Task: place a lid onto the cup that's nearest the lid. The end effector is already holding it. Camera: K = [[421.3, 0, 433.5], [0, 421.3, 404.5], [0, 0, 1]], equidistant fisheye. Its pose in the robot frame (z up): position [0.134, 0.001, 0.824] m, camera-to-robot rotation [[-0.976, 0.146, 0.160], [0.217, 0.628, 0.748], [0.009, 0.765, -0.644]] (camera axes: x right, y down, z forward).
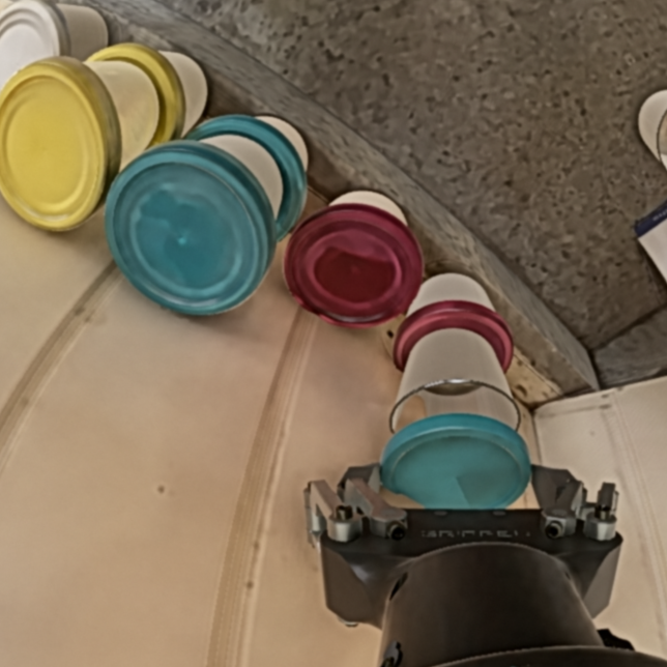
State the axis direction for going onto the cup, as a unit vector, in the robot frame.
[0.00, 0.00, -1.00]
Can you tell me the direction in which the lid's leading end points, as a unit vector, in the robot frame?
[0.02, 0.14, -0.99]
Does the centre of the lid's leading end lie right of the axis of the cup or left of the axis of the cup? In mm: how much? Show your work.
Leading end at (455, 468), cup at (455, 426)
Gap along the axis ≈ 28.8 mm
Pushed straight on, it lands at (453, 425)
Its miss has a component of 1.6 px left
Scale that way ≈ 1.73 px/mm
Offset = 1.6 / 1.73 = 0.9 mm
So: Left, 0.9 mm
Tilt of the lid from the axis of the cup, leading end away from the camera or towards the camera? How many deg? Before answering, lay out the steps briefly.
If it were straight, the lid would be seen about 59° from end-on
It's seen about 50° from end-on
Its tail end leans 59 - 50 = 9° towards the camera, so its leading end points away from the camera
So: Away, 9°
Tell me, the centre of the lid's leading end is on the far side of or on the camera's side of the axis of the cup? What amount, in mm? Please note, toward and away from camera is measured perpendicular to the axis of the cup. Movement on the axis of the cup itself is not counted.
Camera's side, 0.7 mm
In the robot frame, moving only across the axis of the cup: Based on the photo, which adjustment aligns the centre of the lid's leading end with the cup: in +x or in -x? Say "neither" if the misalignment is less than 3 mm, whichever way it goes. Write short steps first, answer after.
Move right ≈ 0.9 mm, along [-0.99, 0.15, 0.00]
Move away from the camera ≈ 0.7 mm, along [0.15, 0.99, 0.00]
x: 0.9 × -0.99 + 0.7 × 0.15 = -0.8 mm
So: neither
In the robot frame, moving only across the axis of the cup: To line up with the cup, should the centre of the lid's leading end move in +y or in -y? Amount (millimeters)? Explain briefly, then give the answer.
Move right ≈ 0.9 mm, along [-0.99, 0.15, 0.00]
Move away from the camera ≈ 0.7 mm, along [0.15, 0.99, 0.00]
y: 0.9 × 0.15 + 0.7 × 0.99 = 0.8 mm
So: +y, 0.8 mm
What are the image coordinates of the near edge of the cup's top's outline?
(453, 380)
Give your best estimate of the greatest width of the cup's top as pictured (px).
132 px
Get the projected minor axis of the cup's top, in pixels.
81 px
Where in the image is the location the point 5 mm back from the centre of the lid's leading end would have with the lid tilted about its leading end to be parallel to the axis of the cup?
(456, 476)
